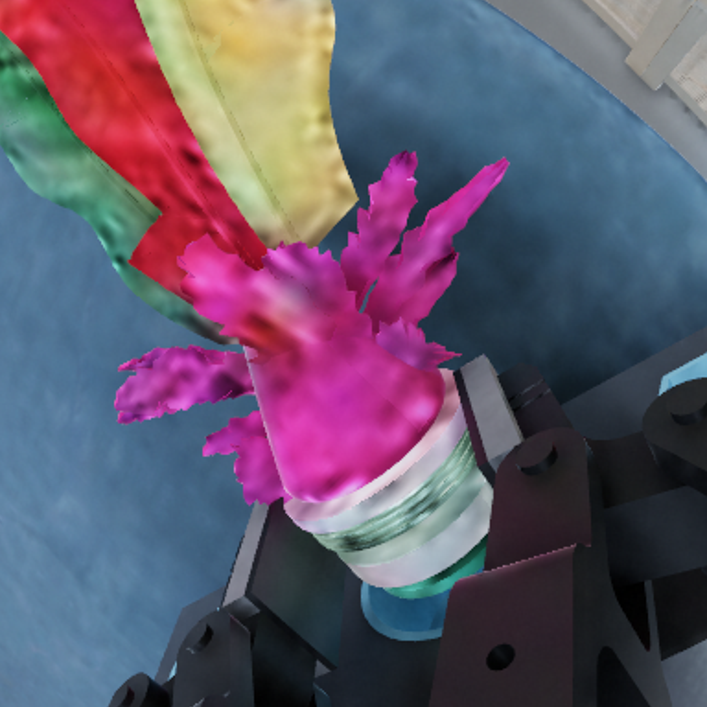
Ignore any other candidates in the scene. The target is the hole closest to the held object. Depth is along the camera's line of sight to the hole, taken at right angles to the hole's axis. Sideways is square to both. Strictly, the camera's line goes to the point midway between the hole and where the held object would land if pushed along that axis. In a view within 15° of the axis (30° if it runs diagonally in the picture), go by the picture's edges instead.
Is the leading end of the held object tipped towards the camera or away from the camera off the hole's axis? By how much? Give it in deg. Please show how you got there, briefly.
If it were straight, the held object would be seen about 57° from end-on
It's seen about 56° from end-on
Its rear end leans 57 - 56 = 1° towards the camera, so its leading end points away from the camera
=> away, 1 degree

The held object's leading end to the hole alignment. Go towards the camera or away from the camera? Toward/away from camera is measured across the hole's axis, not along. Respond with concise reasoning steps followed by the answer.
Leading end at (444, 533), hole at (453, 545)
Gap along the axis ≈ 7.6 mm
Pushed straight in, it lands at (462, 555)
Its miss has a component of 13.6 px towards the camera
Scale that way ≈ 2.59 px/mm
Offset = 13.6 / 2.59 = 5.3 mm
=> away
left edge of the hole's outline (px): (371, 608)
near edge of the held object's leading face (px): (476, 573)
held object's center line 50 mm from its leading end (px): (295, 343)
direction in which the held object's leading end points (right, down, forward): [0.51, 0.72, 0.47]
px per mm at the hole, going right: 4.4
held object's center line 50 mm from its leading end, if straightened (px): (296, 341)
